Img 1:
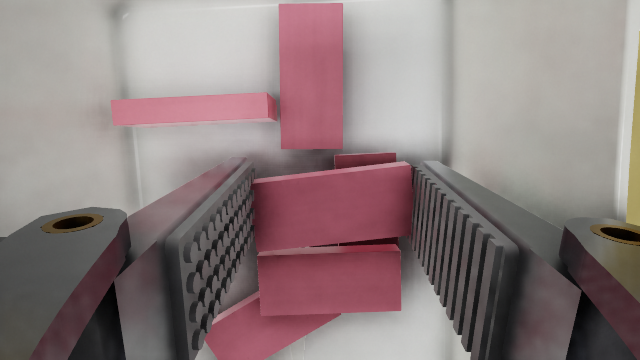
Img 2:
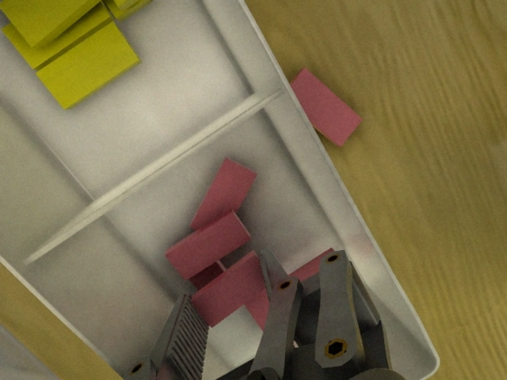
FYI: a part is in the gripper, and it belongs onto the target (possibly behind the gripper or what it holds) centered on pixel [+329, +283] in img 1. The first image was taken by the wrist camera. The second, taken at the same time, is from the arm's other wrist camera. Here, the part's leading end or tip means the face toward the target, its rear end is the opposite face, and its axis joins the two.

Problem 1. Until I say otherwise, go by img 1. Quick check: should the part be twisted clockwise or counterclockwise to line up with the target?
clockwise
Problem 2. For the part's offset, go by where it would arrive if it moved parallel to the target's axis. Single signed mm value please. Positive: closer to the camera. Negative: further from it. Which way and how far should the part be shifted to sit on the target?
-26
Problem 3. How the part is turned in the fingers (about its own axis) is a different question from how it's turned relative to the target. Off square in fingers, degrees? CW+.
-8°
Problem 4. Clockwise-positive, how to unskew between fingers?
+8°
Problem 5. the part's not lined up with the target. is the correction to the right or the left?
to the left
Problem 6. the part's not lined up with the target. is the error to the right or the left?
to the right
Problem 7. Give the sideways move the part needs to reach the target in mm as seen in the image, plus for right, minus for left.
-2 mm
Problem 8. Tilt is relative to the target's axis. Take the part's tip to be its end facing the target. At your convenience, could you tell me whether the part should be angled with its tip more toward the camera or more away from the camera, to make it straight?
Away
